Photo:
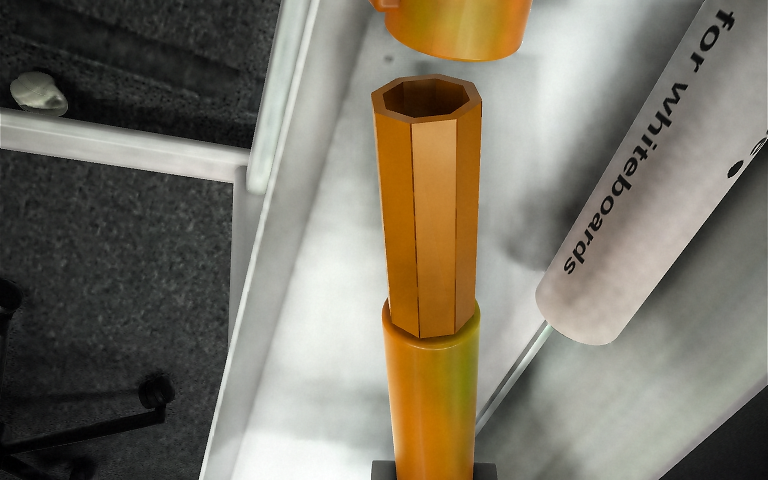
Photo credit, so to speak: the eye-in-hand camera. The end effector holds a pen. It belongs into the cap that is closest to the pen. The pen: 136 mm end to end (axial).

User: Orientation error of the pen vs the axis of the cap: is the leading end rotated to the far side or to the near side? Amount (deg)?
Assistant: Far side, 1°
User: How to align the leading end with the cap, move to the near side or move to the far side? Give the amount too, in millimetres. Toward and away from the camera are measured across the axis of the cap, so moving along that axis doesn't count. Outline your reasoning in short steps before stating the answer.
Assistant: Leading end at (425, 97), cap at (452, 31)
Gap along the axis ≈ 7.2 mm
Pushed straight in, it lands at (435, 40)
Its miss has a component of 11.5 px to the near side
Scale that way ≈ 3.44 px/mm
Offset = 11.5 / 3.44 = 3.3 mm
Answer: Far side, 3.3 mm
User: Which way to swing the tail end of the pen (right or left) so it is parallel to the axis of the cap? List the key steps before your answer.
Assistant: Leading end at (425, 97)
50 mm back along its center line: (431, 365)
If it were straight, that would be at (379, 353)
The difference has a component of 53.7 px right
At about 5.77 px/mm, that's 53.7 / 5.77 = 9.3 mm
Its tail end leans asin(9.3 / 50) = 11° that way, so its leading end points left
Answer: Left
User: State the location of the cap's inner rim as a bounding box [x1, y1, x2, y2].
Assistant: [389, 7, 514, 59]
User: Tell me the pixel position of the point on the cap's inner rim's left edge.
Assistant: (390, 20)
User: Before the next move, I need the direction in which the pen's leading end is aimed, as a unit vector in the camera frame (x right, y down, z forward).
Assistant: [-0.06, -0.78, -0.62]
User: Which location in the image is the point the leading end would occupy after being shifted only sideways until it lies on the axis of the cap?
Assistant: (441, 87)
